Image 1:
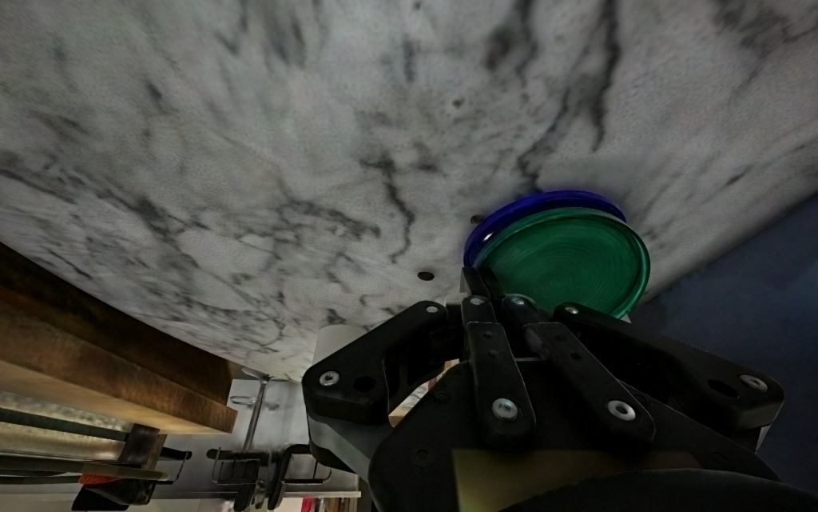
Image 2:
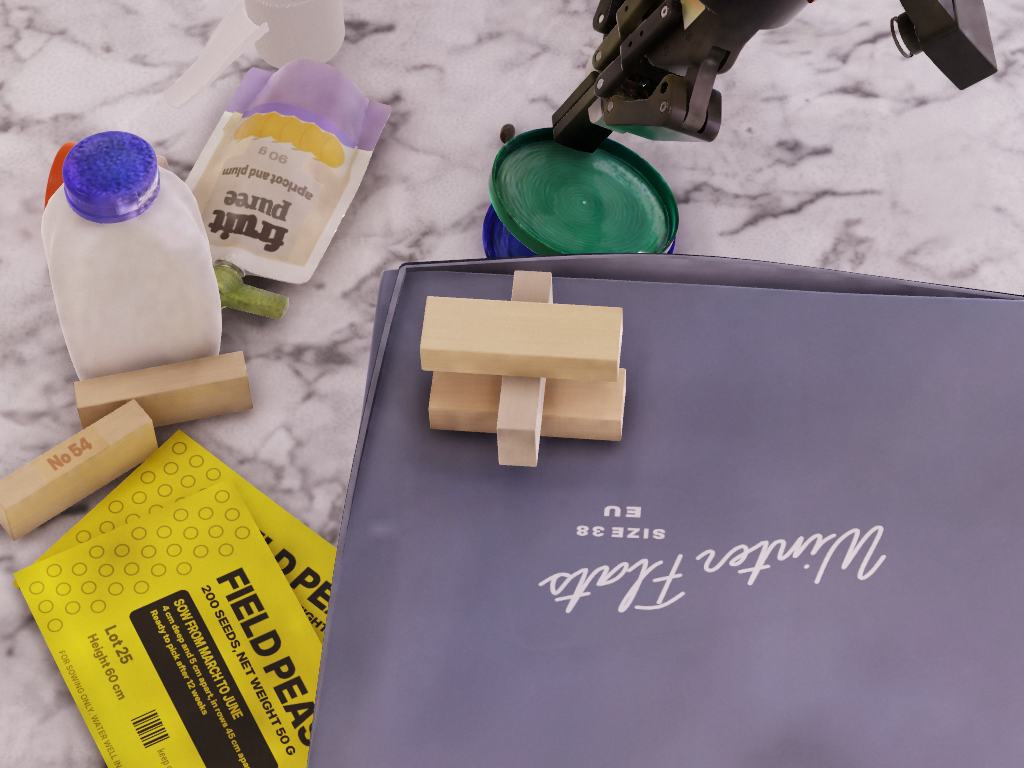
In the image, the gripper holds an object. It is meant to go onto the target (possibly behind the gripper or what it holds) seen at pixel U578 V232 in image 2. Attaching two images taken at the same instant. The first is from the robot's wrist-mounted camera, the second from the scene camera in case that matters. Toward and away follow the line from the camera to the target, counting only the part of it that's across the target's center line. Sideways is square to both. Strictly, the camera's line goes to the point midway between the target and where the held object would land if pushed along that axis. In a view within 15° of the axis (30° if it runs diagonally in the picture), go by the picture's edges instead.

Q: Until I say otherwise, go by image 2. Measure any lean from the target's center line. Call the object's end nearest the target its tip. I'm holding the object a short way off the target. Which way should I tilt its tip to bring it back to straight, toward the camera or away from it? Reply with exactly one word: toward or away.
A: away
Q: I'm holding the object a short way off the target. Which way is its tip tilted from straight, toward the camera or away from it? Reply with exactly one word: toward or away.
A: toward
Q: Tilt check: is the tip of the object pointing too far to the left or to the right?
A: left
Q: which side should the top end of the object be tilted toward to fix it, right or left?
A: left
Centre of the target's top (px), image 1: (540, 254)
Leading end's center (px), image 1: (550, 281)
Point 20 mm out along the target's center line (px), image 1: (549, 283)
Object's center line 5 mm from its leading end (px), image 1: (552, 287)
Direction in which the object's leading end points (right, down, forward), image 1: [0.10, -0.57, 0.82]
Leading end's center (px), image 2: (581, 206)
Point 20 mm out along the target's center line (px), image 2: (578, 205)
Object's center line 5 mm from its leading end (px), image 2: (584, 198)
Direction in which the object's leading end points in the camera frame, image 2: [-0.28, 0.65, 0.71]
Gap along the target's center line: 0.0191 m
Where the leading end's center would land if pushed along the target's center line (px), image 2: (581, 232)
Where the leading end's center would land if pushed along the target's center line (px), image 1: (541, 252)
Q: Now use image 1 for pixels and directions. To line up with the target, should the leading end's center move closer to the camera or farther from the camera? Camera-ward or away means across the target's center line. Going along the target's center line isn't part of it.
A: Farther
